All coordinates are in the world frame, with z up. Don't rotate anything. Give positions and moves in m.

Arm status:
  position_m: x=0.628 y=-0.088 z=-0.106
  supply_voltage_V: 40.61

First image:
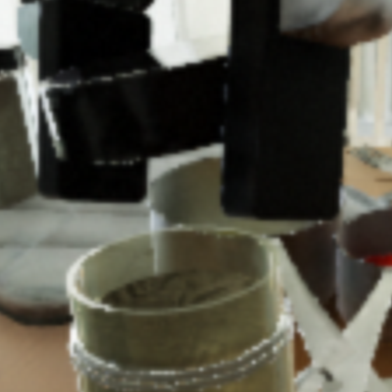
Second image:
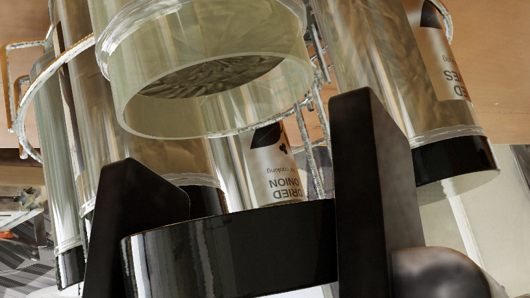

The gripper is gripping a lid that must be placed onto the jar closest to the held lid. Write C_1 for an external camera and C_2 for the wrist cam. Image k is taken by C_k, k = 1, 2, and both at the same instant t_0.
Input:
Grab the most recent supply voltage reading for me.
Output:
40.61 V
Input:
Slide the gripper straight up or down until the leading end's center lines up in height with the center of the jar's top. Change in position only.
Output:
x=0.000 y=0.000 z=-0.026
